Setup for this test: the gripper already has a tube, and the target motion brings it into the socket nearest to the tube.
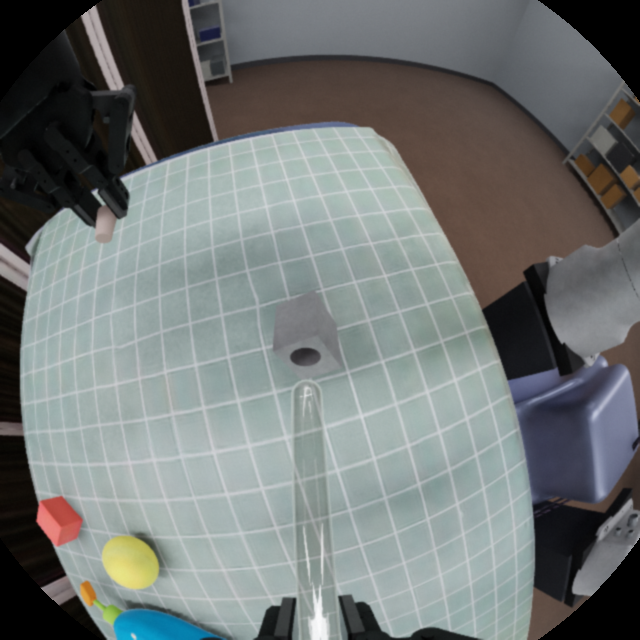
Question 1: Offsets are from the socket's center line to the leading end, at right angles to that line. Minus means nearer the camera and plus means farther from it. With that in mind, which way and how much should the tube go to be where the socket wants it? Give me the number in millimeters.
+2.2 mm
